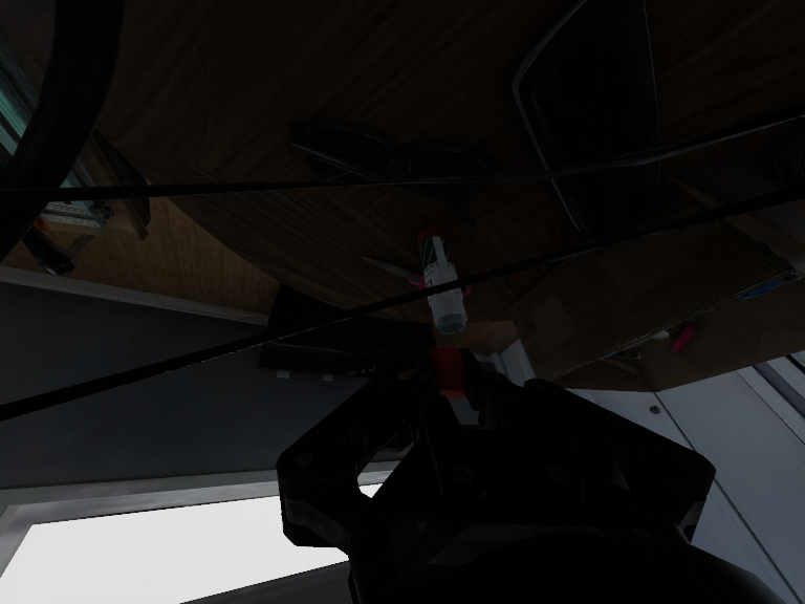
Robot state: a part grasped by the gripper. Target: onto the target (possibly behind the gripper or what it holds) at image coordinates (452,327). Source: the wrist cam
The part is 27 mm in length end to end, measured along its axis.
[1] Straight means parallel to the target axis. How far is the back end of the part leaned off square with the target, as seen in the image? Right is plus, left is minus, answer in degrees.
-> -4.1°
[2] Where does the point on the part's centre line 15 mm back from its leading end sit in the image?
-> [444, 377]
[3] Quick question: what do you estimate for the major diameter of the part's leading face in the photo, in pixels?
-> 39
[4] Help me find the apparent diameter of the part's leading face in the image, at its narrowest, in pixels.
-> 16
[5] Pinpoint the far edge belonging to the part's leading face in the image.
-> [444, 362]
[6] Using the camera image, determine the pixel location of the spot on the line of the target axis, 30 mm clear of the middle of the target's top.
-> [461, 368]
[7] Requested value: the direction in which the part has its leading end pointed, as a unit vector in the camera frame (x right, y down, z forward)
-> [0.00, -0.81, 0.59]
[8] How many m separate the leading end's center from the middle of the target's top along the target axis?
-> 0.0182 m
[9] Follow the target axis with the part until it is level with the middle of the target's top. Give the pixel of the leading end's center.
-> [437, 332]
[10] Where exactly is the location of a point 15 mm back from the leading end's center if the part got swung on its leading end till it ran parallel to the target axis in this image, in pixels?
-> [446, 377]
